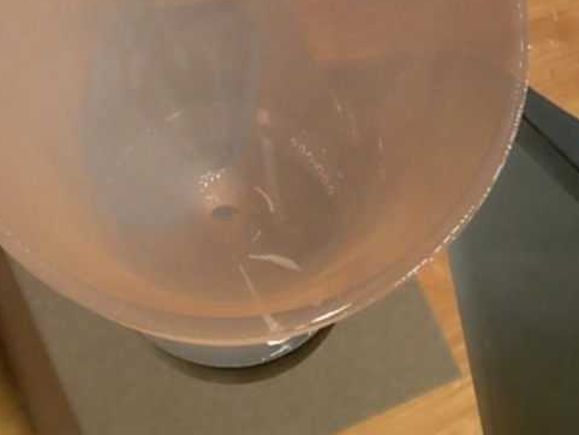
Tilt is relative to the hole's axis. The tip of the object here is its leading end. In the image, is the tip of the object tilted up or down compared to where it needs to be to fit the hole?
down

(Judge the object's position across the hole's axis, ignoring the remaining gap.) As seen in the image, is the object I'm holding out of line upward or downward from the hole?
upward

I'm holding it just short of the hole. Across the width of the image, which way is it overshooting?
To the left.

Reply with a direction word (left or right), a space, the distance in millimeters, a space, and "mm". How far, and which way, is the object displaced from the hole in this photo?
left 1 mm
